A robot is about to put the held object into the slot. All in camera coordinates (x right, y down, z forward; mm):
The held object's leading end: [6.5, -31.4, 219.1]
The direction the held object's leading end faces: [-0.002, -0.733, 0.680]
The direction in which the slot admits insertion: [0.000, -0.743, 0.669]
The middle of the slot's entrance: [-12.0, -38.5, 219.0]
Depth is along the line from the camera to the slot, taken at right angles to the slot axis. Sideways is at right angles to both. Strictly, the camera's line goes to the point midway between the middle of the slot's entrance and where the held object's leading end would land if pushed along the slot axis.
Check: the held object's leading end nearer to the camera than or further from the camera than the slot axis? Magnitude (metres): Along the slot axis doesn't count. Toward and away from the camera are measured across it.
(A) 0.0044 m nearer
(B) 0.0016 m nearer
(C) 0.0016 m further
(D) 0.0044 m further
D
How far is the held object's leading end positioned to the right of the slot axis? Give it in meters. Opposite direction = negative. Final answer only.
0.0186
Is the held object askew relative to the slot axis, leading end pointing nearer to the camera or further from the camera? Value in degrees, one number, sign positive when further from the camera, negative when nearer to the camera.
1
